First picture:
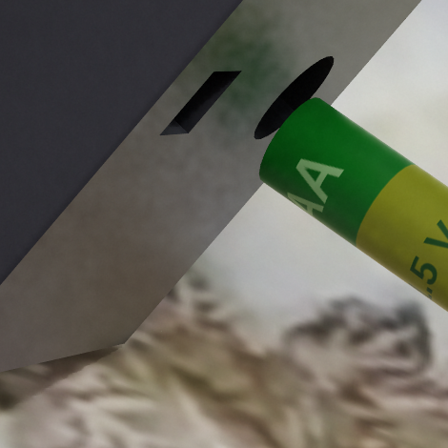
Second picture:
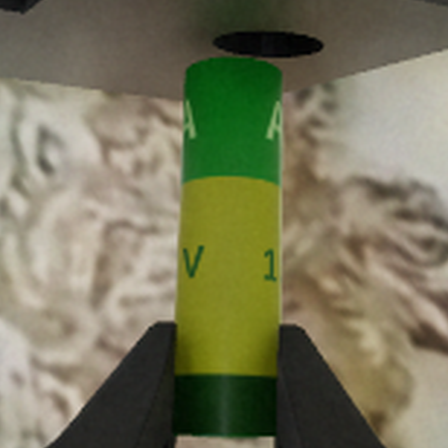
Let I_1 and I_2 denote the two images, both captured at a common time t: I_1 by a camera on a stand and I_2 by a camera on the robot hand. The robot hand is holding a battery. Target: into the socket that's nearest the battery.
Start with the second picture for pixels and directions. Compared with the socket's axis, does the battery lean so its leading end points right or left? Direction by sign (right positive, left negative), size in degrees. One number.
-1
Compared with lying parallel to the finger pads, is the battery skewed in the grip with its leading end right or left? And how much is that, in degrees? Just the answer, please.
0°
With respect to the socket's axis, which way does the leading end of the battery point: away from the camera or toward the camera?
Away
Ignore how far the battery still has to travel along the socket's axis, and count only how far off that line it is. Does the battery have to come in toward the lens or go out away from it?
in
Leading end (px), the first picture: (283, 134)
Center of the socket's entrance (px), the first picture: (294, 97)
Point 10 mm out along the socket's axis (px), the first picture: (345, 146)
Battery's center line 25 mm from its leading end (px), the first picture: (426, 234)
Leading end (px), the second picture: (234, 67)
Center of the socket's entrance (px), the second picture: (268, 45)
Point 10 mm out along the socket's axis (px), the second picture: (265, 114)
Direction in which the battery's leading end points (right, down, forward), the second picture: [0.02, -0.95, 0.30]
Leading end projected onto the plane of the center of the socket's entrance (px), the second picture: (235, 47)
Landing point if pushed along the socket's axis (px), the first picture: (268, 120)
